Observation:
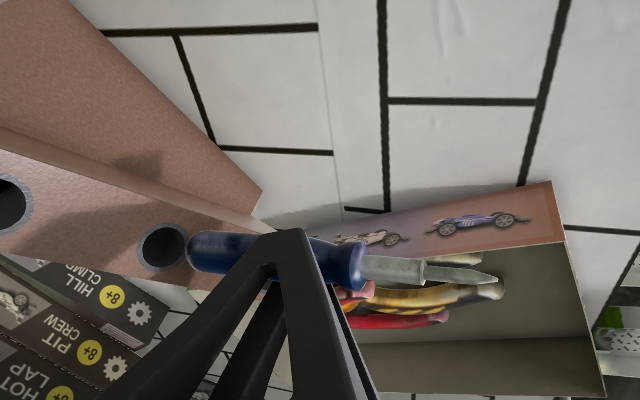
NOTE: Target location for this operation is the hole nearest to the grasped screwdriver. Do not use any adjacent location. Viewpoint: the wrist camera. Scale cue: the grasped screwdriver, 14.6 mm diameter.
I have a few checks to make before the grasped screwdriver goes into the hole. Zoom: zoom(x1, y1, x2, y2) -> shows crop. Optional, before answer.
zoom(120, 150, 280, 310)
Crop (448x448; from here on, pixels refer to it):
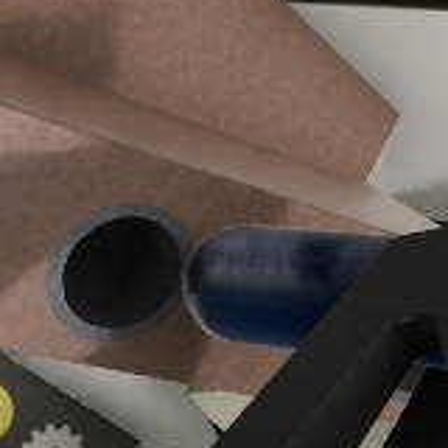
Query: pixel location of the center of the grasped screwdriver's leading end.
(208, 280)
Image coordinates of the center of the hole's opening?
(123, 272)
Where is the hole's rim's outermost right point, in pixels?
(181, 256)
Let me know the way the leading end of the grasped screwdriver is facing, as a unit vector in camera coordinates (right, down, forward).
[-0.87, -0.01, 0.50]
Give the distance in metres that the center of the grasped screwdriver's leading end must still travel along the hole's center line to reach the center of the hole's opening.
0.0156 m
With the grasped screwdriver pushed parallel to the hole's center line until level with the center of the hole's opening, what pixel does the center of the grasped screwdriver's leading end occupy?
(162, 239)
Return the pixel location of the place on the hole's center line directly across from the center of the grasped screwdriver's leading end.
(168, 316)
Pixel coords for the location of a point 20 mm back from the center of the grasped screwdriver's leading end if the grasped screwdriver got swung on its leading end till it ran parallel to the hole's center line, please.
(280, 341)
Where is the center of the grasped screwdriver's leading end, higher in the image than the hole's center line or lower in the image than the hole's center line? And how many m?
Higher, 0.0033 m
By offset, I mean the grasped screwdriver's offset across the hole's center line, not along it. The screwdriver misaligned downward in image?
No
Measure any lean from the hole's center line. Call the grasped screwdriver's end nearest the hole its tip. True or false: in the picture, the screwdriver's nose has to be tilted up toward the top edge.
True
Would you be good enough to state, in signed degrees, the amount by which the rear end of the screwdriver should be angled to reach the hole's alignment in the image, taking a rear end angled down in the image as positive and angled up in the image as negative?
+9°
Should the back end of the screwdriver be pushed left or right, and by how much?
Left, 23°
